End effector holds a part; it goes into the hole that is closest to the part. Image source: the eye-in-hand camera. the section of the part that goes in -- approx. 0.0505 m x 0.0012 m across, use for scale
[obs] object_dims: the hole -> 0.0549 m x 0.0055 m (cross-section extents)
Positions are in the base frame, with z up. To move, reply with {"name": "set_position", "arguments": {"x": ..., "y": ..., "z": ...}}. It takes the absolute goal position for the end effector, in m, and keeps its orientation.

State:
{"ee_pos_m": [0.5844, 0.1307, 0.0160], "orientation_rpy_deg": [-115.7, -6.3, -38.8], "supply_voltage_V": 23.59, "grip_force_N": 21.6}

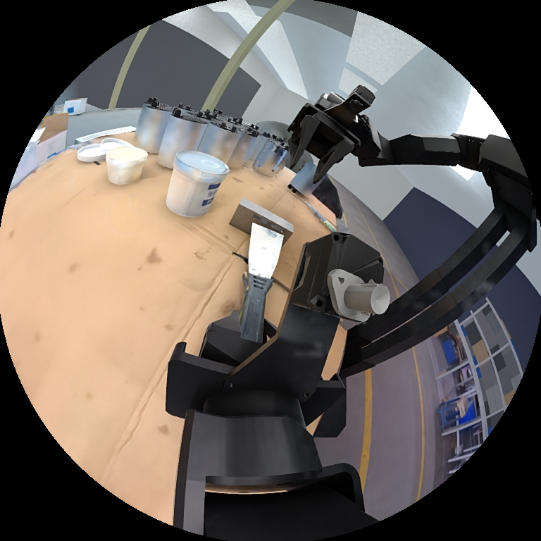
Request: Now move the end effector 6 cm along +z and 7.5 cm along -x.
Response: {"name": "set_position", "arguments": {"x": 0.5094, "y": 0.1307, "z": 0.0760}}
